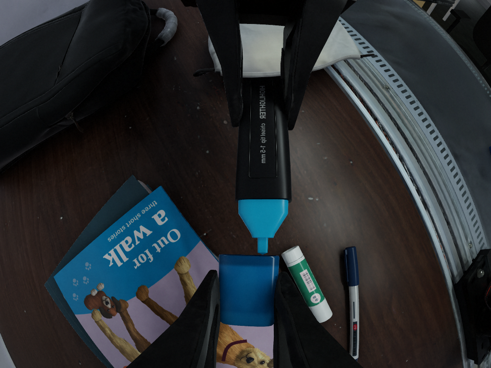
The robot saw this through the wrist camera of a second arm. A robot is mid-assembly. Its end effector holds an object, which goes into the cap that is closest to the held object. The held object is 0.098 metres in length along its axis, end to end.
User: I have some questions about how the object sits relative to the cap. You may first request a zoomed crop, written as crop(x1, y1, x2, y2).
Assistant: crop(150, 150, 310, 310)
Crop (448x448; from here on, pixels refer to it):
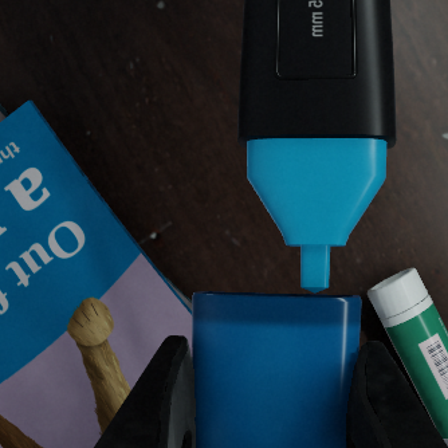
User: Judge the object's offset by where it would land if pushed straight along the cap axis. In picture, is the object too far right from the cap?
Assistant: Yes
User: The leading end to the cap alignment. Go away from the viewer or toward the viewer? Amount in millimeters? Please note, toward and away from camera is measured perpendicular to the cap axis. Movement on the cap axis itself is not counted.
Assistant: Hard to tell from this view: probably between 7.0 mm toward and 13.0 mm away. A closer look or another angle would help.
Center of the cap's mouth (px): x=277, y=295
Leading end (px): x=314, y=293
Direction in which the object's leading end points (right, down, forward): [-0.03, 0.96, -0.28]
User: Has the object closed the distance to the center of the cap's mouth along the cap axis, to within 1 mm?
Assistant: Yes
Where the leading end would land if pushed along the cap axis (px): x=314, y=295
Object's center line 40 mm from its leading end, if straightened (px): x=317, y=62
